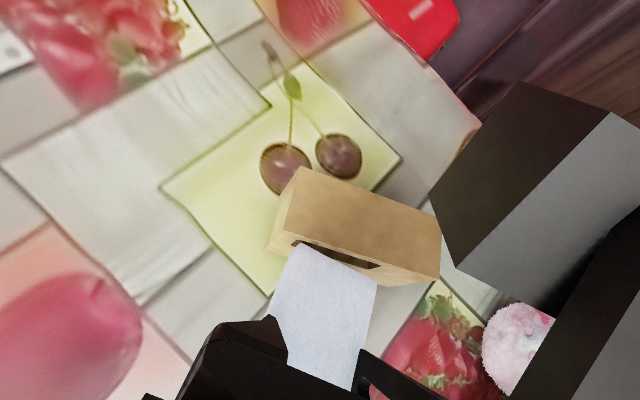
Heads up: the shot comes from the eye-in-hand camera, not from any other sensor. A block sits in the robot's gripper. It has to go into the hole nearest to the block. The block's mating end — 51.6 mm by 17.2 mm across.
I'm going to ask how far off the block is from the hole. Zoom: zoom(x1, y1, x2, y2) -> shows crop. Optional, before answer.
zoom(270, 160, 480, 370)
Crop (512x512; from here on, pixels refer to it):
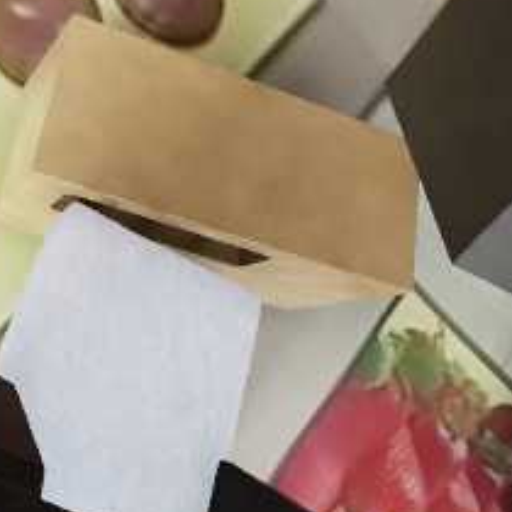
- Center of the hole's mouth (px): (160, 232)
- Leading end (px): (157, 257)
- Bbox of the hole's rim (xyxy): [46, 192, 275, 267]
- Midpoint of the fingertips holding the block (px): (101, 447)
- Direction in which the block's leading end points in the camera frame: [0.30, -0.75, 0.58]
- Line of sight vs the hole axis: 75.5°
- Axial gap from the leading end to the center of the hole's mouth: 6 mm
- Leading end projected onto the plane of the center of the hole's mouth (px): (162, 232)

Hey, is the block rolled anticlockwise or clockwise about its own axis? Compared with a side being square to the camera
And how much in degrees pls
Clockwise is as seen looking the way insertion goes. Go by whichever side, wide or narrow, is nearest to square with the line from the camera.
19.7° clockwise

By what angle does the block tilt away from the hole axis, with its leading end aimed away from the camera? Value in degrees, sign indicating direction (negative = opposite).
12.9

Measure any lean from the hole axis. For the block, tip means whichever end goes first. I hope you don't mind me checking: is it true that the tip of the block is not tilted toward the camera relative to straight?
Yes

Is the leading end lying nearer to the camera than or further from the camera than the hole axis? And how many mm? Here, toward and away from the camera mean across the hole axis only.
Unclear from this view: probably between 8 mm nearer and 3 mm further. A closer look or another angle would help.

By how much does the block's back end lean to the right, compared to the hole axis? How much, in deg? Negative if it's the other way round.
-5.5

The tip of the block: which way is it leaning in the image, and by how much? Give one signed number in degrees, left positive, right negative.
-5.5°
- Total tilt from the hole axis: 14.0°
